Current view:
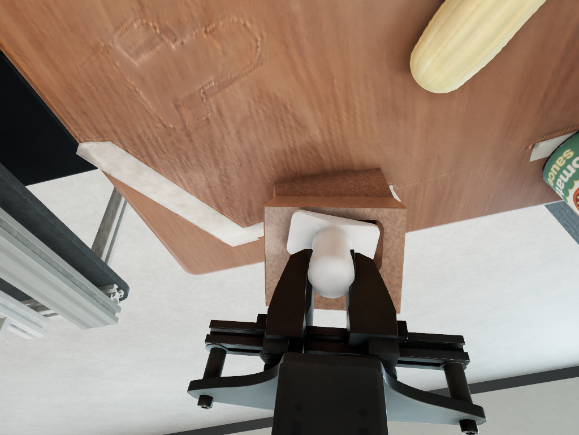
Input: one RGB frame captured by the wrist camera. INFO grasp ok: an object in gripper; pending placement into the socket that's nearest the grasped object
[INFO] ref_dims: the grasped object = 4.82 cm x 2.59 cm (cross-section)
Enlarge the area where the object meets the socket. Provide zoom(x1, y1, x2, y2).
zoom(220, 130, 400, 310)
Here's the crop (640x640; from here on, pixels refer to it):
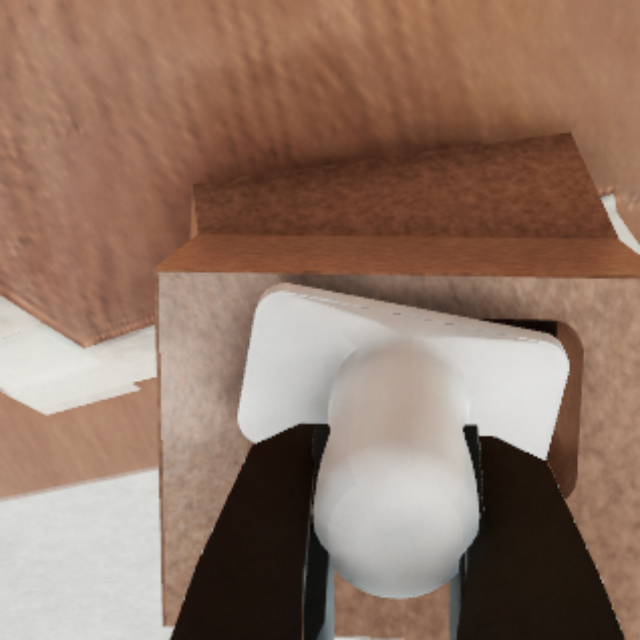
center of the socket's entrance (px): [410, 410]
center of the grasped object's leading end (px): [399, 383]
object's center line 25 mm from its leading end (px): [397, 445]
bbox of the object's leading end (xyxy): [237, 276, 571, 487]
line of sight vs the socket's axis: 16 deg
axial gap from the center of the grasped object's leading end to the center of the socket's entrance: 2.3 mm
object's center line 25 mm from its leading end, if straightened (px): [397, 430]
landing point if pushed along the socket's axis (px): [399, 379]
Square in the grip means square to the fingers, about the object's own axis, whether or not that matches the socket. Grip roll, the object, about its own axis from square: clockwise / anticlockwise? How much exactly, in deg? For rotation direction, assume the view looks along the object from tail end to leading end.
clockwise, 10 deg
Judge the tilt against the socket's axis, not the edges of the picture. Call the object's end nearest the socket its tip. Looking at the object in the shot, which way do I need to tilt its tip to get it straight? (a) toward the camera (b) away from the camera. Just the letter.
b
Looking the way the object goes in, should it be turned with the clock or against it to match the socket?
Against it
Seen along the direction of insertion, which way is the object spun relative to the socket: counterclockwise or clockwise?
It's spun clockwise.
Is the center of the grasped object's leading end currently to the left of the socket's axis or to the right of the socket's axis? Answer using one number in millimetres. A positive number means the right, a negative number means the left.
-1.8
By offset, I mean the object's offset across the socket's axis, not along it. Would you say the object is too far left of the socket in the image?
Yes
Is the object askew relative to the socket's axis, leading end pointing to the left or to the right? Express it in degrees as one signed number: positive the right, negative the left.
0
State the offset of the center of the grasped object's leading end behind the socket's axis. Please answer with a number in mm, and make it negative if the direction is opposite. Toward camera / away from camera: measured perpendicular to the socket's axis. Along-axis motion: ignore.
-5.2
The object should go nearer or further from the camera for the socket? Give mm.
Further, 5.2 mm.
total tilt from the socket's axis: 5 deg
